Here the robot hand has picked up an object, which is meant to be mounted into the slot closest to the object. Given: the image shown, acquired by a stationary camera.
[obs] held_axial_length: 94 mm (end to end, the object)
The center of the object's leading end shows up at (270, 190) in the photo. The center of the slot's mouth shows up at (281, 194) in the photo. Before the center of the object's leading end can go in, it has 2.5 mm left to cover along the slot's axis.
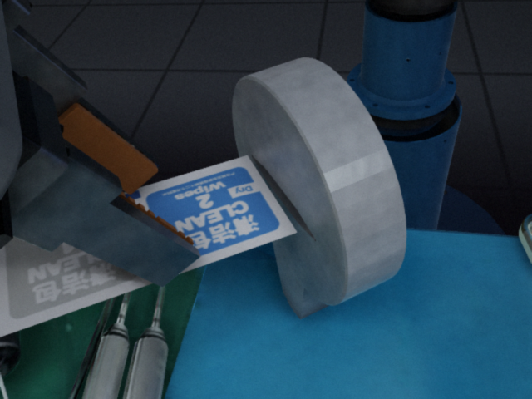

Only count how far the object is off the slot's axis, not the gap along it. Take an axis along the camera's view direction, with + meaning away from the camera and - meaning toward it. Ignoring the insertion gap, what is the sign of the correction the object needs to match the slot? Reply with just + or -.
-
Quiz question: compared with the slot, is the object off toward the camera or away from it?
Away from it
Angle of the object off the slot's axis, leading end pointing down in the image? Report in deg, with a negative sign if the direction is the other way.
4
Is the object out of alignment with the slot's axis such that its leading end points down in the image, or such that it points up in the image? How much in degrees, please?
4° down
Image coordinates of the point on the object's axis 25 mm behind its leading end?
(205, 211)
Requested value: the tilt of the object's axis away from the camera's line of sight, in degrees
74
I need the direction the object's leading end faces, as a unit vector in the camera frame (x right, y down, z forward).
[0.92, -0.30, 0.26]
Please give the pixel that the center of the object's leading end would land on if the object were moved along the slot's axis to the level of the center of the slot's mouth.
(276, 188)
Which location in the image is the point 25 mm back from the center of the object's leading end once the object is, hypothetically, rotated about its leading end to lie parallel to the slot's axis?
(206, 216)
